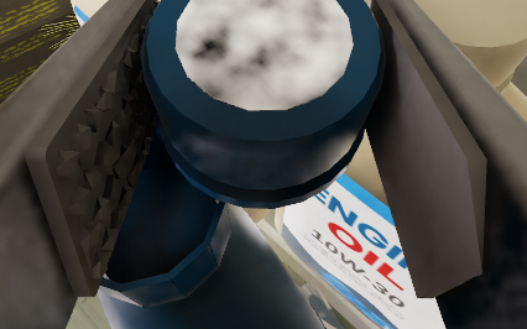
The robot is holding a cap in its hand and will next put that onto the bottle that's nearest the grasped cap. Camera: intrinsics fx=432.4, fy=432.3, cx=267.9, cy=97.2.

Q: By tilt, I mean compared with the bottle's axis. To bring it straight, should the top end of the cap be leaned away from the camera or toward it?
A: Lean it 3.4 degrees away from the camera.
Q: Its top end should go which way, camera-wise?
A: Away from the camera.
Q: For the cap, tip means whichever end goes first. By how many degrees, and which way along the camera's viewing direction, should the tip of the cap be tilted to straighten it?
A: 3.4° toward the camera
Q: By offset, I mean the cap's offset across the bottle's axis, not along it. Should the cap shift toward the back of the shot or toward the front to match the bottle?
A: Toward the front
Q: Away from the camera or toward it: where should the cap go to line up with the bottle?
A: Toward it
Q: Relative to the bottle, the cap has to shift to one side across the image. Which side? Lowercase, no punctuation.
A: left
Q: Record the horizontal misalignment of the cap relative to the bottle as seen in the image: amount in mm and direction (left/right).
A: 29.0 mm right
